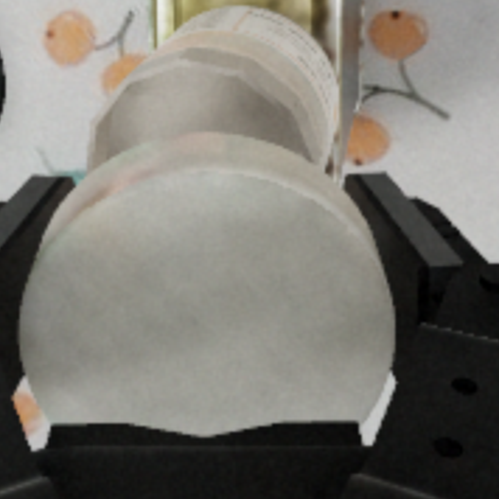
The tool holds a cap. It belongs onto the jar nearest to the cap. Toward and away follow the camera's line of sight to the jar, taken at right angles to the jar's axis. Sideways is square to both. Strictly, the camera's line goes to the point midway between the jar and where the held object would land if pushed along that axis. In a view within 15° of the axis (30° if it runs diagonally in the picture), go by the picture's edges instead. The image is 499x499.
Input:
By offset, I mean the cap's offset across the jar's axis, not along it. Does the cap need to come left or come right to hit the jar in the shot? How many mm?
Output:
Left, 11.6 mm
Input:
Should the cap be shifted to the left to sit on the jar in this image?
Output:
Yes
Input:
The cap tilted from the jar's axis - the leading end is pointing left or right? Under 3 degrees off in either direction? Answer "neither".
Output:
Left
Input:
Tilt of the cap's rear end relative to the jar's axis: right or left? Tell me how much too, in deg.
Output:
Right, 12.7 degrees
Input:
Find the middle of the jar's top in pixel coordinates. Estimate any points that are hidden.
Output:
(196, 174)
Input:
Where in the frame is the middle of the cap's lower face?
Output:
(208, 293)
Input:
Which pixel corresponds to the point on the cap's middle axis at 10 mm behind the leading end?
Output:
(207, 333)
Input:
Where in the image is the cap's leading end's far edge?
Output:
(139, 426)
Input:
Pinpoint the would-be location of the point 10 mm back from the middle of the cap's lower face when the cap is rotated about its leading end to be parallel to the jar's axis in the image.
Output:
(191, 330)
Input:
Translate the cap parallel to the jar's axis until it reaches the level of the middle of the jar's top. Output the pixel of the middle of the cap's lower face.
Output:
(253, 191)
